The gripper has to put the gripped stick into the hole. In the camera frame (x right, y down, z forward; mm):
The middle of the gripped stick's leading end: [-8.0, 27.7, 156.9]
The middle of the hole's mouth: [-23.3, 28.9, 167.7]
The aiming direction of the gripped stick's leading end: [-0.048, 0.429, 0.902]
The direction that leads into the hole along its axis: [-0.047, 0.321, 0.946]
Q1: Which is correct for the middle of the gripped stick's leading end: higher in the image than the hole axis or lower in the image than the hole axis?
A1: lower
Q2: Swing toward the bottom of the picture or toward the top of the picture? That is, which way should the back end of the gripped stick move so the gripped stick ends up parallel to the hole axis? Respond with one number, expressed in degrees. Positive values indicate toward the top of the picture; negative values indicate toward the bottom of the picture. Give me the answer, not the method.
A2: -7
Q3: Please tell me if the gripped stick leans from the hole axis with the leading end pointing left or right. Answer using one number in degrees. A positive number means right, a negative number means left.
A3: 0
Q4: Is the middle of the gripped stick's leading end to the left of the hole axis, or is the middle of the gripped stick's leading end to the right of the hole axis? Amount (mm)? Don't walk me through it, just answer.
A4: right, 14.8 mm
